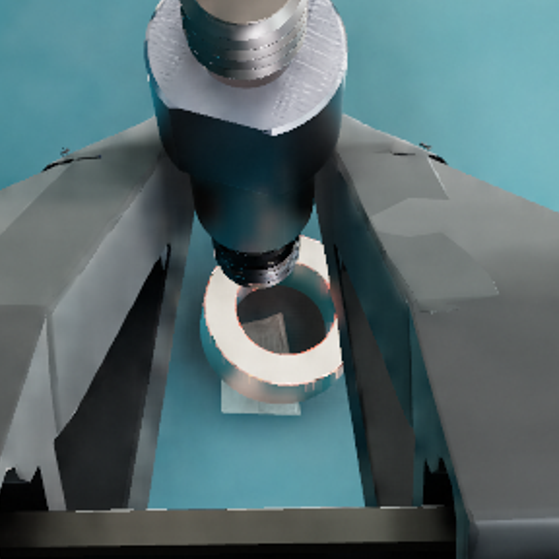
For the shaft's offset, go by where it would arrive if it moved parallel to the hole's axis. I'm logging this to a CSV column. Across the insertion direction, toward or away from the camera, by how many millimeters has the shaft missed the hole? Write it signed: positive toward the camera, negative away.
2.1
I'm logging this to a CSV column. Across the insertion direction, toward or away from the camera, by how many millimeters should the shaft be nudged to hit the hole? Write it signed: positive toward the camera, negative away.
-2.1
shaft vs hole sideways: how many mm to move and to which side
6.1 mm, right
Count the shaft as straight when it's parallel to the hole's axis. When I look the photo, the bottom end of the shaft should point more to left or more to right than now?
left
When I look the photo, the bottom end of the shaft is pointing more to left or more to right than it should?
right
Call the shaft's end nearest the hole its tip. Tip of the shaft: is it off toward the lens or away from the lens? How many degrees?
Away from the lens, 4°
